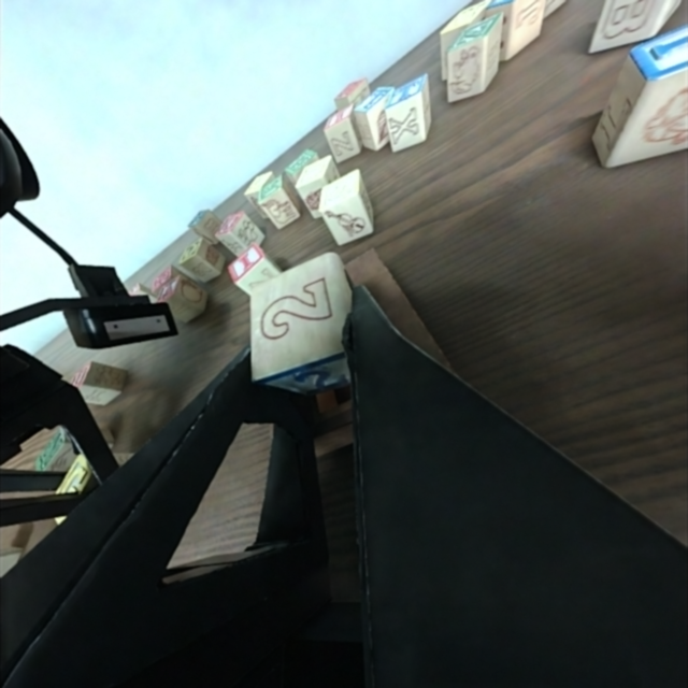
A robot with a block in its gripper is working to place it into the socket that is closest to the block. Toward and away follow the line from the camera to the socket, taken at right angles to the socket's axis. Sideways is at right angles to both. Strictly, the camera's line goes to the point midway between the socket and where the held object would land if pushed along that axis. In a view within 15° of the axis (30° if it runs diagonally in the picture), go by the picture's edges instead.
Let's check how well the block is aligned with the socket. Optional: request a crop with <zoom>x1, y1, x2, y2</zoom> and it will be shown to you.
<zoom>190, 240, 430, 480</zoom>
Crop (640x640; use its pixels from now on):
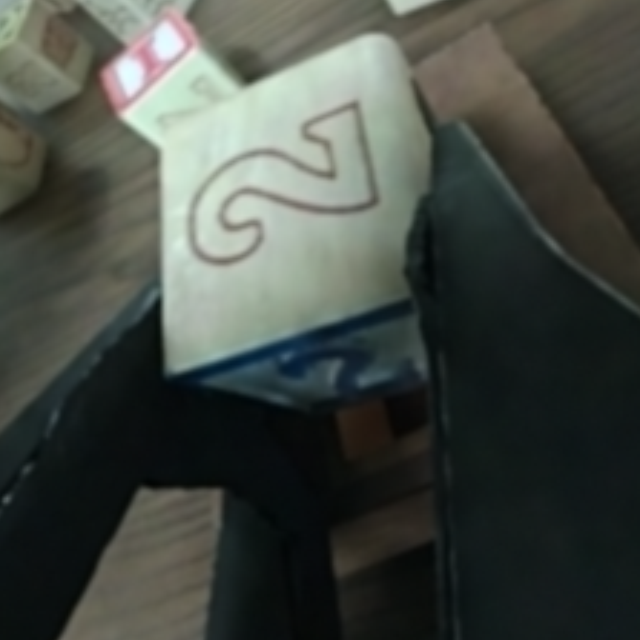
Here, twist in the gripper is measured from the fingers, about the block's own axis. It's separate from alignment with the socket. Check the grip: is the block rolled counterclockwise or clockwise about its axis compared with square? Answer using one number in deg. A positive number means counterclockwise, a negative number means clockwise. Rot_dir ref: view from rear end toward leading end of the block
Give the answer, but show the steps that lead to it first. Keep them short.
Across its leading end, its midline runs from (299, 320) to (483, 259)
Square in the fingers, that would run from (299, 320) to (483, 259)
So it's rolled about 0°
So: 0
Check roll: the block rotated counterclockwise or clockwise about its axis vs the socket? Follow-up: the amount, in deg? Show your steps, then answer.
Across its leading end, its midline runs from (299, 320) to (483, 259)
Matched to the socket, that would run from (302, 332) to (478, 247)
So it's rolled about 8° clockwise
So: Clockwise, 8°
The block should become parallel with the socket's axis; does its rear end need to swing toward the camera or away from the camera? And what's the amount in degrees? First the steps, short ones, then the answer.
If it were straight, the block would be seen about 38° from end-on
It's seen about 29° from end-on
Its rear end leans 38 - 29 = 9° toward the camera, so its leading end points away from the camera
So: Away, 9°
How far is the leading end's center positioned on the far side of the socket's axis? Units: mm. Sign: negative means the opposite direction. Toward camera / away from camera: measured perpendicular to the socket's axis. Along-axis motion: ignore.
+4.1
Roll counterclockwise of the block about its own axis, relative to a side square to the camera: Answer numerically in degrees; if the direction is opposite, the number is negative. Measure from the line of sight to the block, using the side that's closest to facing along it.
-34
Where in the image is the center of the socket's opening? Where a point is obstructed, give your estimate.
(414, 314)
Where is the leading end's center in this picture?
(387, 291)
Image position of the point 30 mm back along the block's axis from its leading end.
(275, 192)
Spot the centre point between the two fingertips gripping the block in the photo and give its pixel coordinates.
(347, 211)
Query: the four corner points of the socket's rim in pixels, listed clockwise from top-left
(306, 277), (474, 185), (561, 364), (346, 462)
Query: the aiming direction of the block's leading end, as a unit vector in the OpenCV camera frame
[0.33, 0.34, 0.88]
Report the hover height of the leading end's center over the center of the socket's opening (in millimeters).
3.1 mm
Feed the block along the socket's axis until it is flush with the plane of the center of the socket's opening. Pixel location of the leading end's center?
(397, 299)
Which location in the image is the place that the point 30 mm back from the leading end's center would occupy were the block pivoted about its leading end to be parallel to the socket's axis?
(252, 172)
